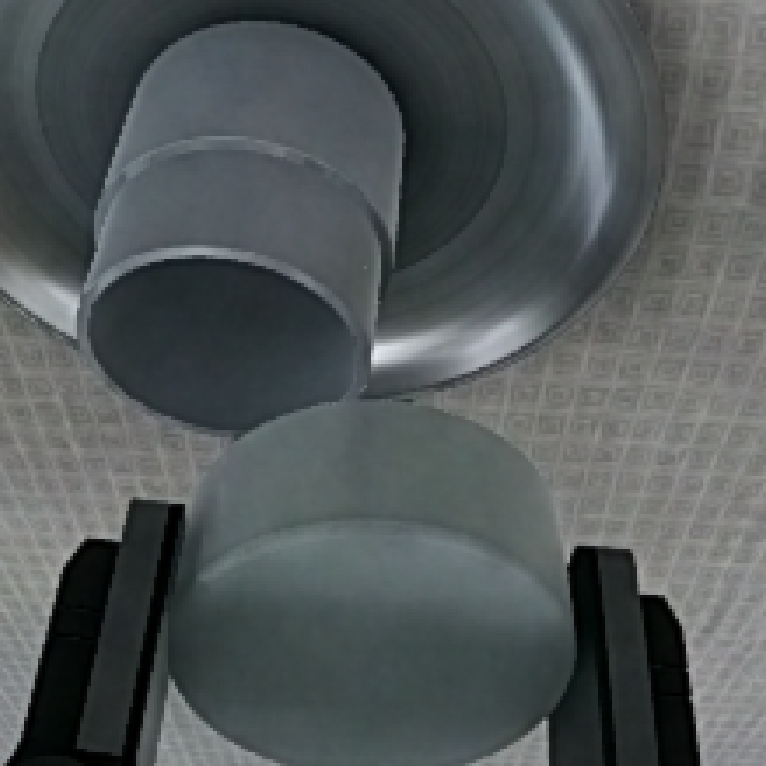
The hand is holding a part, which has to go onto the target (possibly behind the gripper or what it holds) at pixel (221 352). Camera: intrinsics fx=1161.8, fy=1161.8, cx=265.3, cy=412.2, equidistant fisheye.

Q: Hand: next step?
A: Swing the part's tail end 14° farther from the camera, pivoting on its leading end. Shift the part 25.5 mm left and 1.6 mm closer to the camera. Then guide it straight on.
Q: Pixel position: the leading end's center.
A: (373, 544)
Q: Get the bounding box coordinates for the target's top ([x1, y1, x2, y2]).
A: [76, 247, 368, 440]
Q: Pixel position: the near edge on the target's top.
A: (227, 248)
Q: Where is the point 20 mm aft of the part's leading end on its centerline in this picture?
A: (369, 659)
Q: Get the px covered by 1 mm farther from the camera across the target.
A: 4.2
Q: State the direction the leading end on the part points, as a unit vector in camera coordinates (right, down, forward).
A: [0.09, -0.64, 0.76]
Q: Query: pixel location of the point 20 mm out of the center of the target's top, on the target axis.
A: (199, 462)
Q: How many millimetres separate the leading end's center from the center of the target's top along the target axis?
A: 28.1 mm
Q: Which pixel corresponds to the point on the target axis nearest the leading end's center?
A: (189, 511)
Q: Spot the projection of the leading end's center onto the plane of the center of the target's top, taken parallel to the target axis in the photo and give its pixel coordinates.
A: (388, 383)
